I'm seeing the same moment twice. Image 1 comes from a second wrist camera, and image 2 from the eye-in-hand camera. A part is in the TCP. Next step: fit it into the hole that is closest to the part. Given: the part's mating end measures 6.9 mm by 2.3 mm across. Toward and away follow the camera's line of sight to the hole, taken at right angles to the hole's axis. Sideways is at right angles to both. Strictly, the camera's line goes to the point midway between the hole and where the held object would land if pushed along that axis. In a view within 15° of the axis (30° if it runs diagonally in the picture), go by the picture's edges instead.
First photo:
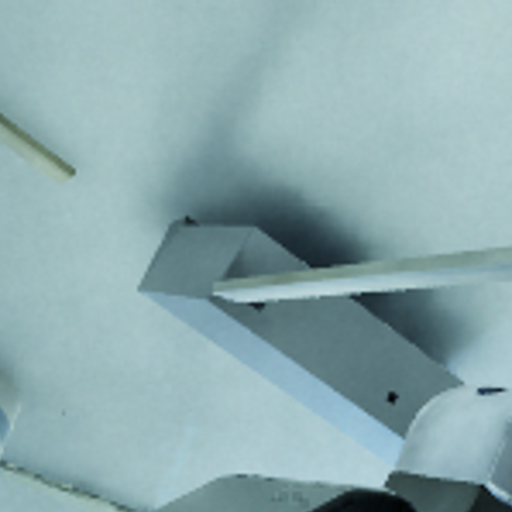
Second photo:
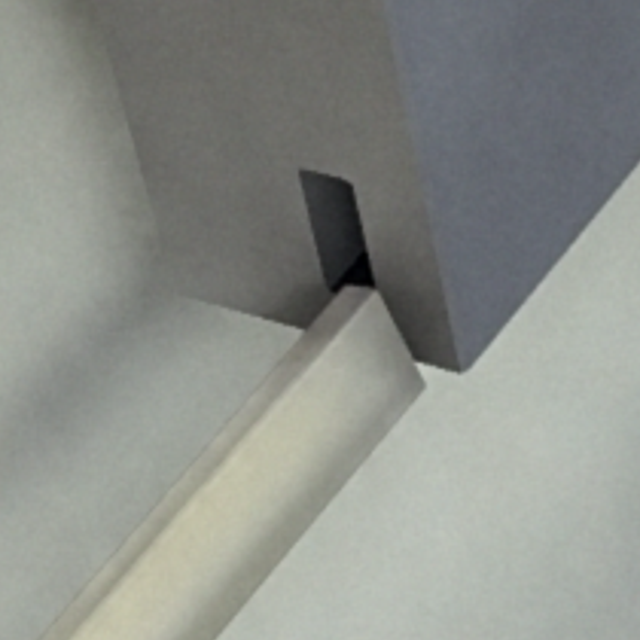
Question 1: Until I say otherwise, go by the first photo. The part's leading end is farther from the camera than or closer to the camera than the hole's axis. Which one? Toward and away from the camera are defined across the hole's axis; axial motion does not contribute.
closer

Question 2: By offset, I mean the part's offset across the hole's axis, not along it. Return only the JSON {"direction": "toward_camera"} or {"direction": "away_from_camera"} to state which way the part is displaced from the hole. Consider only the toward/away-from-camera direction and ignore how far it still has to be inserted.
{"direction": "toward_camera"}
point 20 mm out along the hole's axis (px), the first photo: (290, 300)
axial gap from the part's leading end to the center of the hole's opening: 1.0 mm
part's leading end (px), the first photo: (227, 292)
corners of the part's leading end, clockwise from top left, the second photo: (343, 283), (377, 287), (428, 389), (394, 384)

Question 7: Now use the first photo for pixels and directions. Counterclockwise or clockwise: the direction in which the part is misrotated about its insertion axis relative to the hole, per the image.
counterclockwise

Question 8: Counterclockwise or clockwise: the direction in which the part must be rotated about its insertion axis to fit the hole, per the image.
clockwise
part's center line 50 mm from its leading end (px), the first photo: (333, 282)
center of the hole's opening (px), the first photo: (250, 295)

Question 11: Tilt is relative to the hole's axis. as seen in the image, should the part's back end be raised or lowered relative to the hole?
it should be lowered.

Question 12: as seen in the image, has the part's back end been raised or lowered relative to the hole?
it's been raised.
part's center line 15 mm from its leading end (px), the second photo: (205, 542)
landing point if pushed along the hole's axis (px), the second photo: (396, 323)

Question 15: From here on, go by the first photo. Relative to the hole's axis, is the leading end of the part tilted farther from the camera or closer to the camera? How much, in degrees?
farther, 1°
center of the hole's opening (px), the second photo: (339, 237)
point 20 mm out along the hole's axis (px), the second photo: (104, 504)
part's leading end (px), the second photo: (386, 336)
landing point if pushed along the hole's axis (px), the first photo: (225, 292)

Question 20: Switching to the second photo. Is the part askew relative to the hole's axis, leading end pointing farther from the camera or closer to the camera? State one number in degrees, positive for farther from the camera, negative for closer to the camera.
-5

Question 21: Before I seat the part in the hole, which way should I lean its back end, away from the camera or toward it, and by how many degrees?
Toward the camera, by 5 degrees.

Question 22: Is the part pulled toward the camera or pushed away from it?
pushed

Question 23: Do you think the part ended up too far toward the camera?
No
